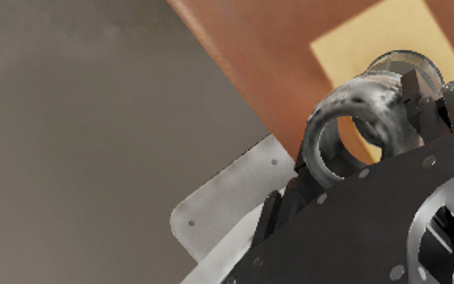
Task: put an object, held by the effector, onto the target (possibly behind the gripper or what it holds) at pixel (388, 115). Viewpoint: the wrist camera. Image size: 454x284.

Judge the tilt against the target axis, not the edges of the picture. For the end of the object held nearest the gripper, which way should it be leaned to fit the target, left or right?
right
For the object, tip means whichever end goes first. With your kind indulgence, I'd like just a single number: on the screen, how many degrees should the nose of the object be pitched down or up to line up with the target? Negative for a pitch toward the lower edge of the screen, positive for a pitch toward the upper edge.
+6°
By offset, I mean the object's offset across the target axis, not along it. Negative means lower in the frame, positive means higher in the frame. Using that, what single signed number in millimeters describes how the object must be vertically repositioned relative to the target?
+1.7 mm
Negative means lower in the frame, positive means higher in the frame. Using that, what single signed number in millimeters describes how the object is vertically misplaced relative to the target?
-1.7 mm
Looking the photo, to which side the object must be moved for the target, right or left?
Right
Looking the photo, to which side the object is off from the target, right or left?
Left
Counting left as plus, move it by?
-2.3 mm
